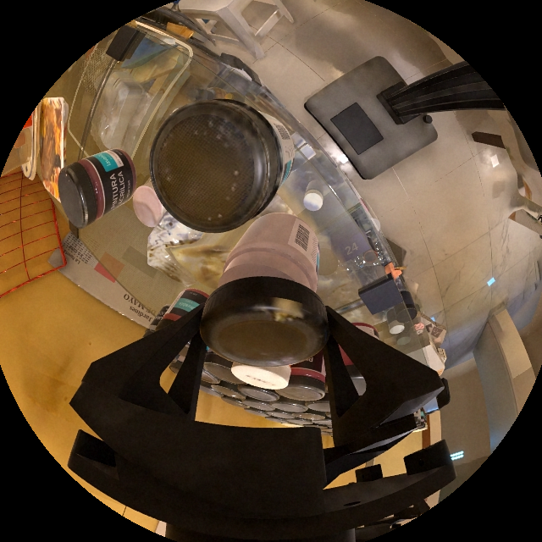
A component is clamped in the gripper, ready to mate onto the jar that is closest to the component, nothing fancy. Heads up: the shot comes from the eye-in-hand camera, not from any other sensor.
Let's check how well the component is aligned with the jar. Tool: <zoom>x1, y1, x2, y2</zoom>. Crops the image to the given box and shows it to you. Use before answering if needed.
<zoom>160, 210, 380, 430</zoom>
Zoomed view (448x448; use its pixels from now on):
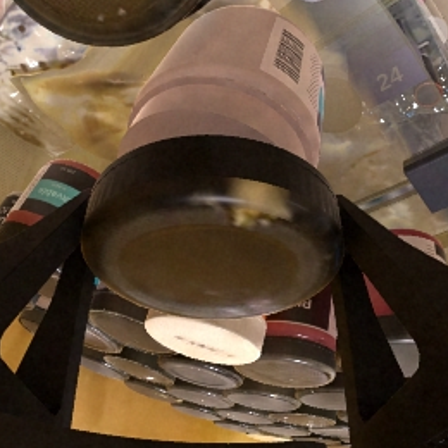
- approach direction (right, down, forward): [0.23, -0.61, 0.76]
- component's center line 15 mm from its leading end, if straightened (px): [198, 273]
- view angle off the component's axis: 55.0°
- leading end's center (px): [213, 227]
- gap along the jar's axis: 18.3 mm
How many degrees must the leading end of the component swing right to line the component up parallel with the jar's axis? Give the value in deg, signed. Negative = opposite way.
12.8
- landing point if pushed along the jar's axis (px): [228, 180]
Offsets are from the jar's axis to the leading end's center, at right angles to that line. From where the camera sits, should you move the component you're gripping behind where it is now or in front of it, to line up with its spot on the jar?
Behind
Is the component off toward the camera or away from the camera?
toward the camera
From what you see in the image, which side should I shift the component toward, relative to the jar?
The left
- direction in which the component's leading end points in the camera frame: [0.01, -0.65, 0.76]
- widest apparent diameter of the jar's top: 191 px
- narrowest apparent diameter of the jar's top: 125 px
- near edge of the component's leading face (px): [246, 138]
